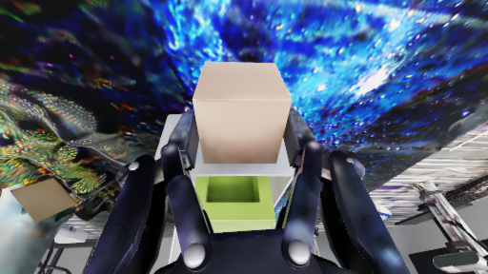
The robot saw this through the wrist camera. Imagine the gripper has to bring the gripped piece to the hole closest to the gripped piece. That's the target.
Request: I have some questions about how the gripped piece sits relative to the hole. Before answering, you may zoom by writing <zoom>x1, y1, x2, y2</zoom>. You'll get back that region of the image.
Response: <zoom>100, 44, 330, 274</zoom>
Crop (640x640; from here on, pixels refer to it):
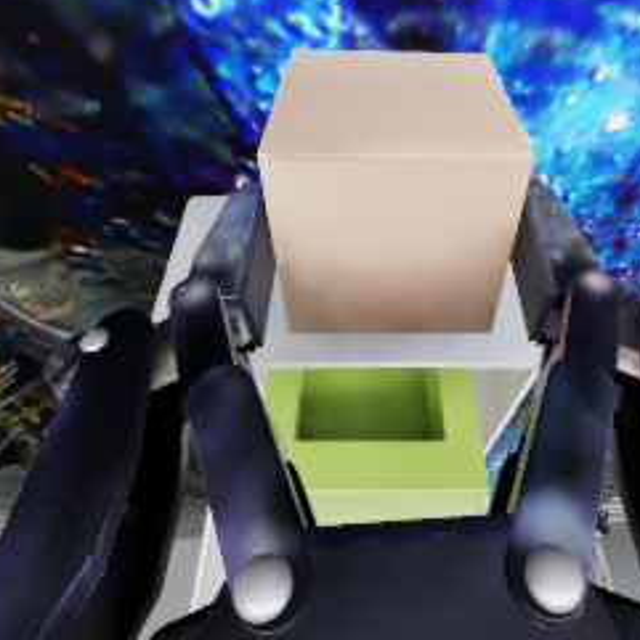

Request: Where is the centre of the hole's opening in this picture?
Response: [370, 370]

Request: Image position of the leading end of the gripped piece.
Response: [389, 264]

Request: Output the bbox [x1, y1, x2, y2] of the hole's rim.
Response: [293, 309, 446, 441]

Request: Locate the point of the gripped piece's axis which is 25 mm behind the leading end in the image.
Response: [391, 202]

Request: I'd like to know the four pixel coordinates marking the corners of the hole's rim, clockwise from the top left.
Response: [305, 309], [432, 314], [446, 441], [293, 440]

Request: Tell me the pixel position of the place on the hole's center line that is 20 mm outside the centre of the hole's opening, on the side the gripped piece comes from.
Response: [374, 347]

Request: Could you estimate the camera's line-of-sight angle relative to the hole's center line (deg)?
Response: 28°

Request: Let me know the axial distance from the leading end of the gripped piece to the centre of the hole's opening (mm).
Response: 72.6 mm

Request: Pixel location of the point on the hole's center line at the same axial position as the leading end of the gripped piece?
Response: [390, 265]

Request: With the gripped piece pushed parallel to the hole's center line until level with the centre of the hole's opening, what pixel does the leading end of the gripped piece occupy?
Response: [369, 369]

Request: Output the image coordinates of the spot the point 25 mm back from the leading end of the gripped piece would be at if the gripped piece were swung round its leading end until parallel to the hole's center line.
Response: [399, 209]

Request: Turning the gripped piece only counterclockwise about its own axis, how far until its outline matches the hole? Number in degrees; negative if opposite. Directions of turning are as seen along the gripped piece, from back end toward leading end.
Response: +1

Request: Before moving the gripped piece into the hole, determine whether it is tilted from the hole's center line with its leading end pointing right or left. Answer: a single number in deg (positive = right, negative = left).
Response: +6

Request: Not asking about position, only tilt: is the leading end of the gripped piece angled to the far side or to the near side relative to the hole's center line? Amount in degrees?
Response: near side, 6°

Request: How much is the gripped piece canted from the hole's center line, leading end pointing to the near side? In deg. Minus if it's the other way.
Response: +6

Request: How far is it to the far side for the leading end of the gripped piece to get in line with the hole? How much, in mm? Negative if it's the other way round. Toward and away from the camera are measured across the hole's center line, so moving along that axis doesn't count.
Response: -0.4
